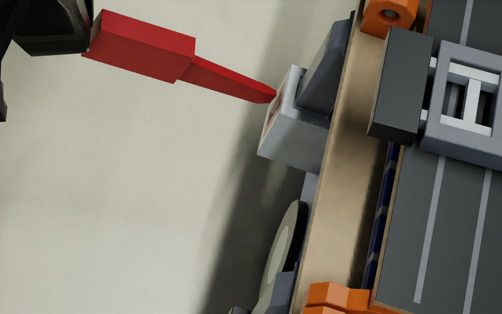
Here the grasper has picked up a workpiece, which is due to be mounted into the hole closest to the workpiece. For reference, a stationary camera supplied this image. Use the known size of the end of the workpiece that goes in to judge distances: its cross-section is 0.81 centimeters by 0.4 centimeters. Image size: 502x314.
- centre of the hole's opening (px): [274, 108]
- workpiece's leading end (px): [273, 97]
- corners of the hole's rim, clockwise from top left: [281, 93], [278, 104], [268, 123], [271, 112]
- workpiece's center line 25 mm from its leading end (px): [209, 77]
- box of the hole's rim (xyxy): [268, 93, 281, 123]
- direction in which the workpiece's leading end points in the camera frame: [0.90, 0.26, 0.35]
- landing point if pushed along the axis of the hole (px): [278, 99]
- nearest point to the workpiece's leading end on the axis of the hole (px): [269, 107]
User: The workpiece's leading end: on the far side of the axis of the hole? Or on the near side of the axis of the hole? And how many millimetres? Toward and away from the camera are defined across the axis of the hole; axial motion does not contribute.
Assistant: Unclear from this view: probably between 6 mm to the near side and 8 mm to the far side. A closer look or another angle would help.
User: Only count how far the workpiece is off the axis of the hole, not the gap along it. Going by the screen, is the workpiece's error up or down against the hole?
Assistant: The error is up on the screen.
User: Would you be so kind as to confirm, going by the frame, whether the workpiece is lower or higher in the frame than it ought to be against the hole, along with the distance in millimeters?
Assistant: Higher, 4 mm
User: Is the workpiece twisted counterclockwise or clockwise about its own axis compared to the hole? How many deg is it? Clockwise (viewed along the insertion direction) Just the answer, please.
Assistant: 3° counterclockwise
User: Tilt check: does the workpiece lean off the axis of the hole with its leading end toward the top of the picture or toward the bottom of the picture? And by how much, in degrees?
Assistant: 2° up
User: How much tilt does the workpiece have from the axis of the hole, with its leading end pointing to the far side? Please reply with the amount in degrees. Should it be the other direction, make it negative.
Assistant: 15
